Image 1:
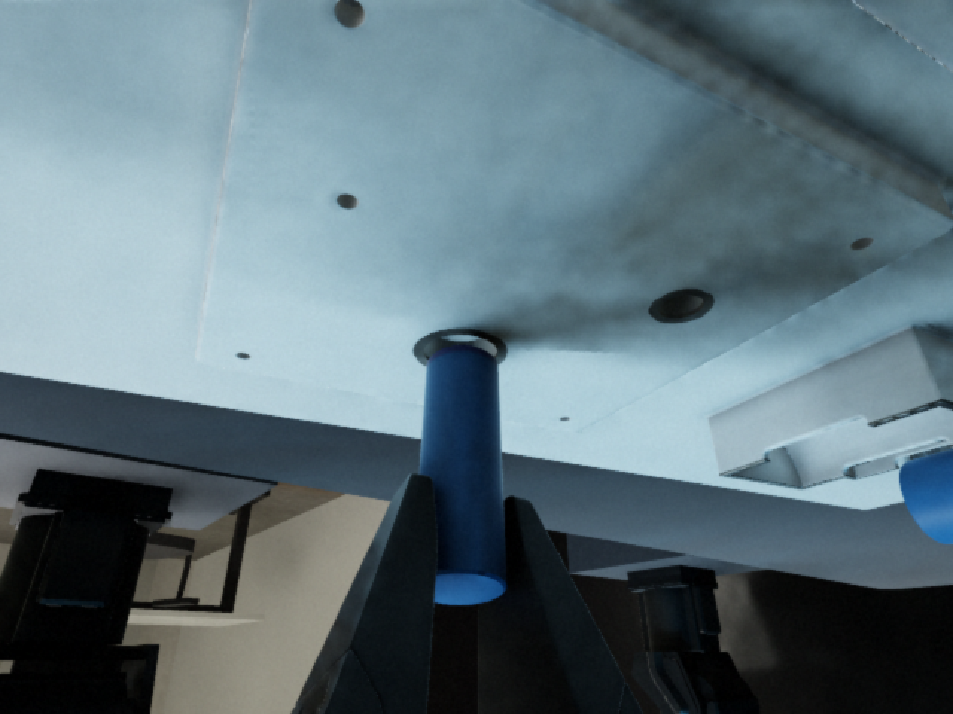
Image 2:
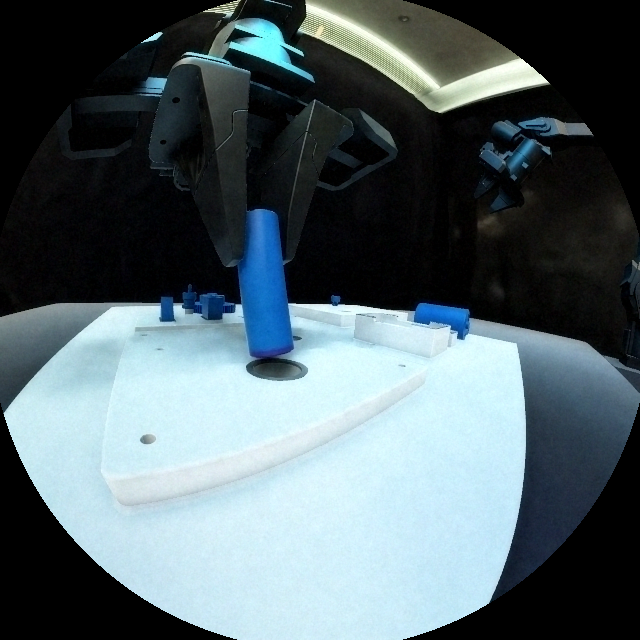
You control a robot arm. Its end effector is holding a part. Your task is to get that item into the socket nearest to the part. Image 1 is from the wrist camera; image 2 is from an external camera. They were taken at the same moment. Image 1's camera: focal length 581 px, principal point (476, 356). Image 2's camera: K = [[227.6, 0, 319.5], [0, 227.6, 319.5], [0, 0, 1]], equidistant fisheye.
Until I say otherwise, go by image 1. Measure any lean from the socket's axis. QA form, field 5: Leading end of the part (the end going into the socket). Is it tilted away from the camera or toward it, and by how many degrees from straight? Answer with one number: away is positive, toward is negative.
13°
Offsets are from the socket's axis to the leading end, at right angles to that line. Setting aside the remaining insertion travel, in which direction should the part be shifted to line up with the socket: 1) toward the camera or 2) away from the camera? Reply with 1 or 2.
2
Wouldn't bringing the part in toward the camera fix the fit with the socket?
No
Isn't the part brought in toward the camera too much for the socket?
Yes
